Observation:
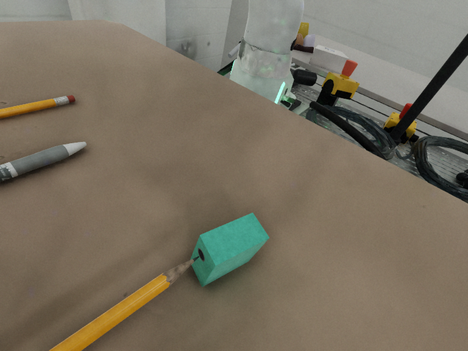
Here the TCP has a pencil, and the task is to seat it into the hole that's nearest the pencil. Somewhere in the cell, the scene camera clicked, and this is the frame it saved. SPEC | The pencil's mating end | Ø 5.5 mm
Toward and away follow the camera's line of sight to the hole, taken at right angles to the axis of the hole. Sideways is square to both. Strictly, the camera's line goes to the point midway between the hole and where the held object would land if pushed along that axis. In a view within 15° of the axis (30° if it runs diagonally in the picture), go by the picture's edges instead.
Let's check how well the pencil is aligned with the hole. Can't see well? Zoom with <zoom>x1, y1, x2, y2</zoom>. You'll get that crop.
<zoom>130, 230, 230, 330</zoom>
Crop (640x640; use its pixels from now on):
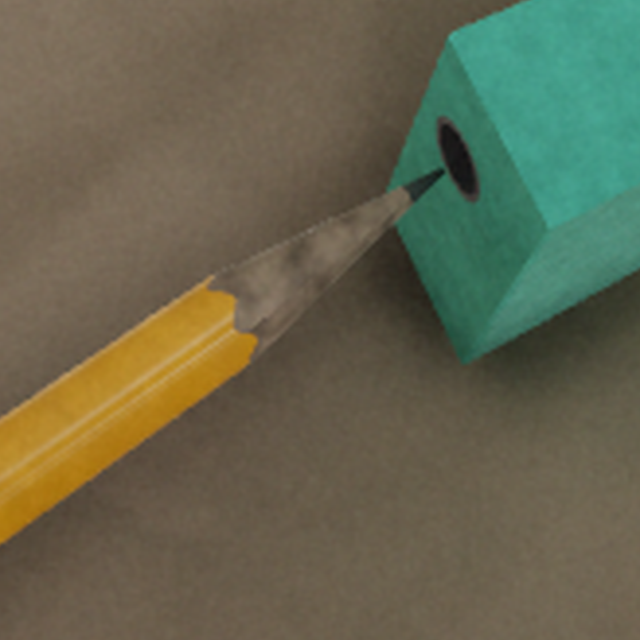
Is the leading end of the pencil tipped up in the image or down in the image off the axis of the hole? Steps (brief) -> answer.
Leading end at (443,169)
30 mm back along its center line: (106,405)
If it were straight, that would be at (78,342)
The difference has a component of 69.6 px down in the image
At about 14.23 px/mm, that's 69.6 / 14.23 = 4.9 mm
Its rear end leans asin(4.9 / 30) = 9° that way, so its leading end points up in the image
Final answer: Up
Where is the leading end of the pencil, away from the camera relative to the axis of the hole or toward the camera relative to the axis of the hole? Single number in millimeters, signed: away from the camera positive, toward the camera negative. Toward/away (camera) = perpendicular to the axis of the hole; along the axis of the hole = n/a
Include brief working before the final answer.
Leading end at (443,169), hole at (457,159)
Gap along the axis ≈ 2.0 mm
Pushed straight in, it lands at (465,159)
Its miss has a component of 7.2 px toward the camera
Scale that way ≈ 3.78 px/mm
Offset = 7.2 / 3.78 = 1.9 mm
Final answer: -1.9
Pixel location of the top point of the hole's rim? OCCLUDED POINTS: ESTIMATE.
(443,123)
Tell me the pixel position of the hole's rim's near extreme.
(468,153)
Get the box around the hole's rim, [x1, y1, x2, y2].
[439, 123, 475, 194]
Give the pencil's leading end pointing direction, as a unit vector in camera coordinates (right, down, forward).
[0.73, -0.38, 0.56]
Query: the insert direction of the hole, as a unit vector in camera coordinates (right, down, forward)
[0.82, -0.25, 0.52]
